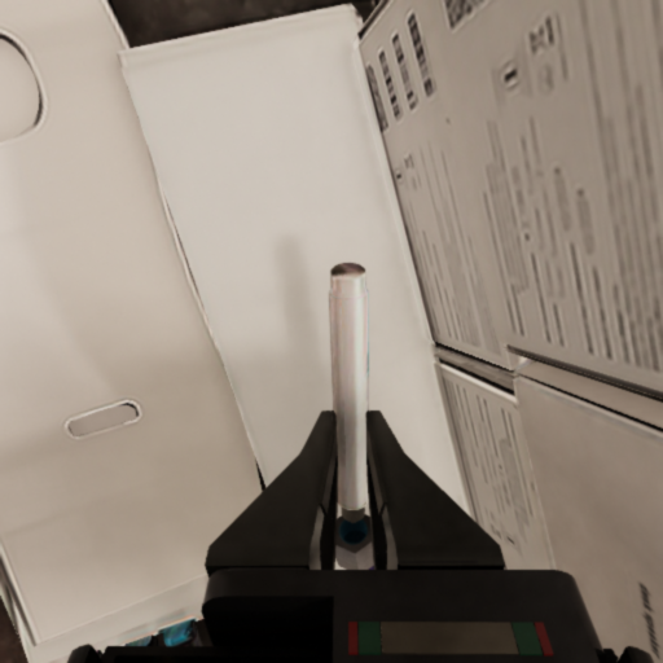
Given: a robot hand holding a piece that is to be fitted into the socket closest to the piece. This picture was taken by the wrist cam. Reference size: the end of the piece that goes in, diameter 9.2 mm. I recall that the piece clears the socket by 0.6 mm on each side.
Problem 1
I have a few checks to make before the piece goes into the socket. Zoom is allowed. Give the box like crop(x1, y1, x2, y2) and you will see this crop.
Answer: crop(300, 450, 430, 580)
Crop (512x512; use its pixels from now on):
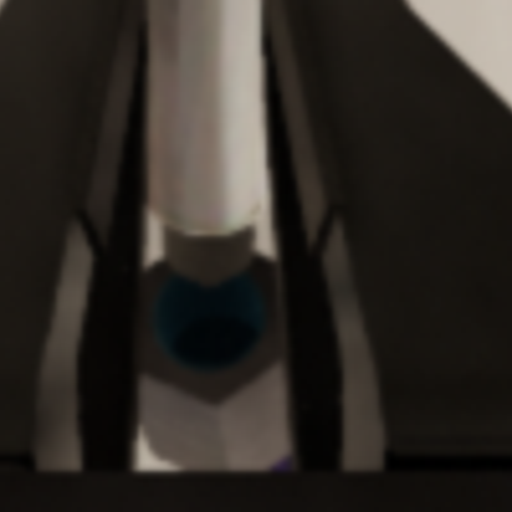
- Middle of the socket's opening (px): (209, 315)
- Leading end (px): (209, 283)
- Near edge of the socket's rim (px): (218, 366)
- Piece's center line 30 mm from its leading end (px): (204, 53)
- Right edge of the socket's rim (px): (261, 304)
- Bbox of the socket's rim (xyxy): [157, 265, 261, 366]
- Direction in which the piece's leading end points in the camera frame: [0.04, 0.89, 0.45]
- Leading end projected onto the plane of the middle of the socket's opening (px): (210, 286)

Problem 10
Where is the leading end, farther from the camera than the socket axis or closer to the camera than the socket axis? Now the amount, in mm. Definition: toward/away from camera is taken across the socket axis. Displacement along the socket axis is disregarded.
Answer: Farther, 3 mm

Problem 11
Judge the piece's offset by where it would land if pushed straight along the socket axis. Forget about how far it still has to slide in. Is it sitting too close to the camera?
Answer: No

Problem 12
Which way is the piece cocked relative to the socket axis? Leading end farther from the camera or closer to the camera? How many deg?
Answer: Closer, 13°
